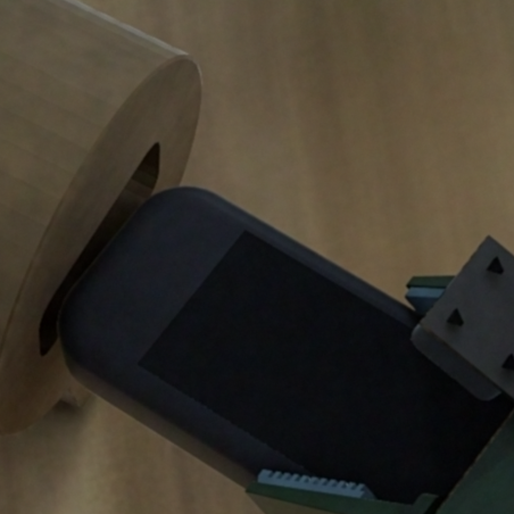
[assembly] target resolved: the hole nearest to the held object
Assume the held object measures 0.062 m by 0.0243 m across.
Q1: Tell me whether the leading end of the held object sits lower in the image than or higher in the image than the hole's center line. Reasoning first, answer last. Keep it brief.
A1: Leading end at (105, 263), hole at (100, 248)
Gap along the axis ≈ 3.3 mm
Pushed straight in, it lands at (94, 257)
Its miss has a component of 10.7 px down in the image
Scale that way ≈ 3.71 px/mm
Offset = 10.7 / 3.71 = 2.9 mm
So: Lower

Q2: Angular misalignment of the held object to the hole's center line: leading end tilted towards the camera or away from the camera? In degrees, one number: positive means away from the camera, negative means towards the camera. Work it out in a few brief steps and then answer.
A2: If it were straight, the held object would be seen about 76° from end-on
It's seen about 69° from end-on
Its rear end leans 76 - 69 = 7° towards the camera, so its leading end points away from the camera
So: 7

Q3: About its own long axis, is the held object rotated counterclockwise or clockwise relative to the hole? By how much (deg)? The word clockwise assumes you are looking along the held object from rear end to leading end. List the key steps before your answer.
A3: Across its leading end, its midline runs from (56, 322) to (153, 204)
Matched to the hole, that would run from (56, 320) to (153, 206)
So it's rolled about 3° counterclockwise
So: Counterclockwise, 3°

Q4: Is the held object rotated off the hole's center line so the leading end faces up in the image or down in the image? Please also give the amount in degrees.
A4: Up, 4°

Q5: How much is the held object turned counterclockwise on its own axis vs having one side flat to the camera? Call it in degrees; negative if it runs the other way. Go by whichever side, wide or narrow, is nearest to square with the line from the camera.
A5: -21
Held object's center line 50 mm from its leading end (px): (256, 355)
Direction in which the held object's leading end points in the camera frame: [-0.78, -0.50, 0.38]
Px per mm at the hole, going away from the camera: 0.9
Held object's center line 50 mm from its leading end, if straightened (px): (268, 345)
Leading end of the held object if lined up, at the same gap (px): (110, 253)
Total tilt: 9°
